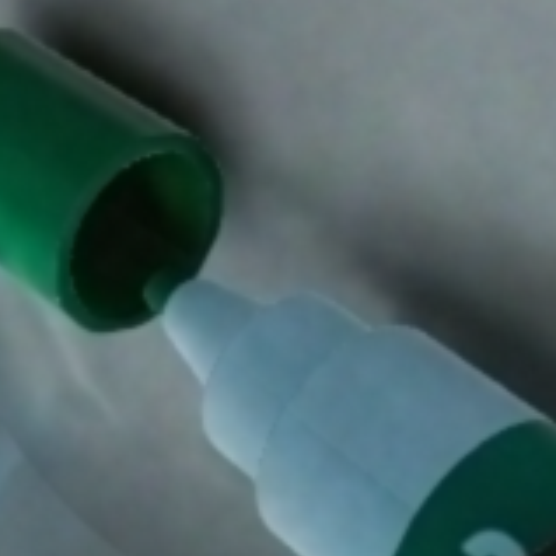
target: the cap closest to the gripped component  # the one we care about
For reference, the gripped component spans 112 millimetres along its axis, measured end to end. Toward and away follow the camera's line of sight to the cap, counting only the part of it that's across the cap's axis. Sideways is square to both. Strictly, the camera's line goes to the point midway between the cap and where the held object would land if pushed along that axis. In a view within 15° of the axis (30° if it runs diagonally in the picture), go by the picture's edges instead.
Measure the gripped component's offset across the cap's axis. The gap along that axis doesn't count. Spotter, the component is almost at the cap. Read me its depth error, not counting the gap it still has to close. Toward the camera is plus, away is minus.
-3.7 mm

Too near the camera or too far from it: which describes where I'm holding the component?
Too far from it.

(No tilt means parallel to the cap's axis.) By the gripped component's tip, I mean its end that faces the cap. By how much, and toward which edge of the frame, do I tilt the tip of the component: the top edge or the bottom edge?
3° toward the bottom edge

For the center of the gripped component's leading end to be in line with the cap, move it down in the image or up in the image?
Up

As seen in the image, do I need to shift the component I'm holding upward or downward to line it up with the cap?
upward
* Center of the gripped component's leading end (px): (158, 283)
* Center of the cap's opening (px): (144, 237)
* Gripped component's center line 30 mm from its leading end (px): (432, 497)
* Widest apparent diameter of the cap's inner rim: 182 px
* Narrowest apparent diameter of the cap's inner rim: 116 px

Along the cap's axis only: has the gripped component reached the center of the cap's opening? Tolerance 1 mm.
Yes
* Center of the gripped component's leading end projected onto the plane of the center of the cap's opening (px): (152, 279)
